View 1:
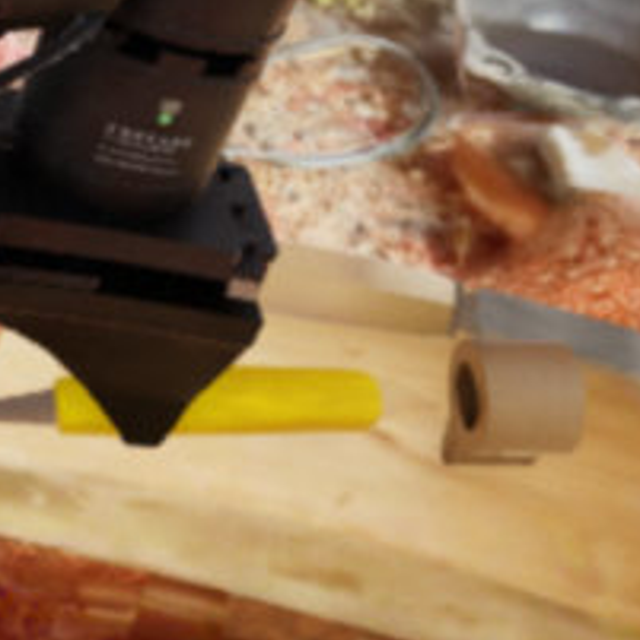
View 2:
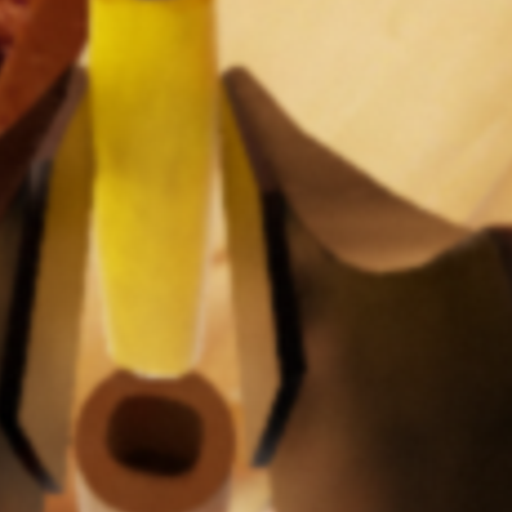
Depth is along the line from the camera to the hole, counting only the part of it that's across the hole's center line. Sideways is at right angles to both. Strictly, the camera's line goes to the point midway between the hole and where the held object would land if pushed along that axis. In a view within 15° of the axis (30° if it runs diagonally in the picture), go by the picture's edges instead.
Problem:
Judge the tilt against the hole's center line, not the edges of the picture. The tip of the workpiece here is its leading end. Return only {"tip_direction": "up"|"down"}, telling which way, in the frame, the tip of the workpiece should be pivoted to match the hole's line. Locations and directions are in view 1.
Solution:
{"tip_direction": "up"}
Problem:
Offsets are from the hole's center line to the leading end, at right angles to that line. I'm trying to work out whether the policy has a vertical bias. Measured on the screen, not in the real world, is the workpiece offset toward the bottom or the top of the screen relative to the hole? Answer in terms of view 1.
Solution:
Bottom
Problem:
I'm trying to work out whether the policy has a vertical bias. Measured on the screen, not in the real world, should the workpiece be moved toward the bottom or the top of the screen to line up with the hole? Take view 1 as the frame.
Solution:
Top
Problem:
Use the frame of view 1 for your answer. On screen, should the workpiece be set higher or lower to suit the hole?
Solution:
higher
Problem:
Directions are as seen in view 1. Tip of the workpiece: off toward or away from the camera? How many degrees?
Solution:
Away, 3°
